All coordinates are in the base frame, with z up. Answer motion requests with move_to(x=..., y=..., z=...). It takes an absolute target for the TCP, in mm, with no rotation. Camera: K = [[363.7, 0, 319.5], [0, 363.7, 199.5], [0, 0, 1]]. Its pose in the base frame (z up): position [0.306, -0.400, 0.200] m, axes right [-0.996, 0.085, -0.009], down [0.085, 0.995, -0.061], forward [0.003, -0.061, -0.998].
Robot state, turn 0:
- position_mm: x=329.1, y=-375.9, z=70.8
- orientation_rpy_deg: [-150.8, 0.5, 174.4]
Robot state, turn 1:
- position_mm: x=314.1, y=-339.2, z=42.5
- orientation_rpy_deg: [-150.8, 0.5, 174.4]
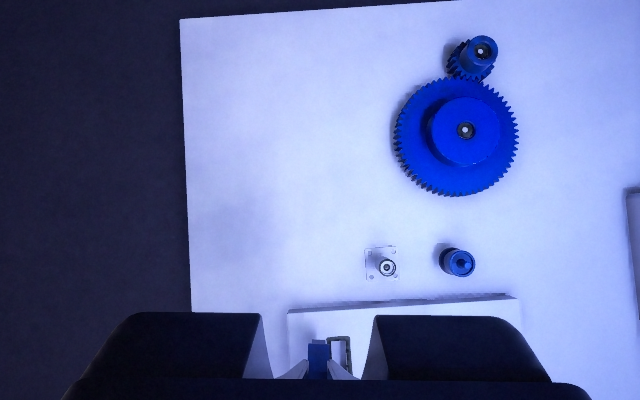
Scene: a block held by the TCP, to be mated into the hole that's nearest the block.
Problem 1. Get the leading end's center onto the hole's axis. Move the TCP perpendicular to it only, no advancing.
move_to(x=304.1, y=-333.5, z=42.5)
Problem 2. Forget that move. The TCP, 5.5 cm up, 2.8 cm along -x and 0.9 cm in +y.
move_to(x=286.1, y=-330.2, z=97.5)
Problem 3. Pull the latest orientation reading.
[-150.8, 0.5, 174.4]
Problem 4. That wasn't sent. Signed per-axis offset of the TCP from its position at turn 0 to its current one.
x=-15.0, y=36.7, z=-28.3
